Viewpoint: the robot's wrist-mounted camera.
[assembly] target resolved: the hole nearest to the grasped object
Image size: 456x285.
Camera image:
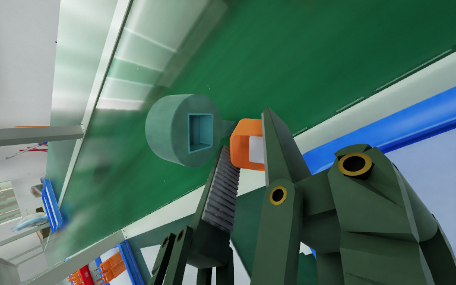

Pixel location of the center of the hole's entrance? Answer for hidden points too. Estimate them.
[201, 132]
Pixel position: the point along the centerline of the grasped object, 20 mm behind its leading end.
[257, 143]
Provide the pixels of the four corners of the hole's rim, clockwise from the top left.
[189, 114], [212, 115], [211, 145], [189, 151]
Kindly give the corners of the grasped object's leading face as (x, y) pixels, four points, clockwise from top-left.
[238, 119], [238, 145], [230, 164], [229, 135]
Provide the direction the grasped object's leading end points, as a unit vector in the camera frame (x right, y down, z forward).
[-0.96, -0.10, 0.27]
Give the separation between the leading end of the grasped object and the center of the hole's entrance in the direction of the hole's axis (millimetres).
37 mm
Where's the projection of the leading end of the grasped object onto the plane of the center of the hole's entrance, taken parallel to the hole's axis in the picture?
[203, 136]
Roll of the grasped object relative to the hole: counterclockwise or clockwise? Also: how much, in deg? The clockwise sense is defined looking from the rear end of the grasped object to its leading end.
counterclockwise, 19°
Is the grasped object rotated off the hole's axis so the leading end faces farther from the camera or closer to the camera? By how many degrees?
closer, 15°
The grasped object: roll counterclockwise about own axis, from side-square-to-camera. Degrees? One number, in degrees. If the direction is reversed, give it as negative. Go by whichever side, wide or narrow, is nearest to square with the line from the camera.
30
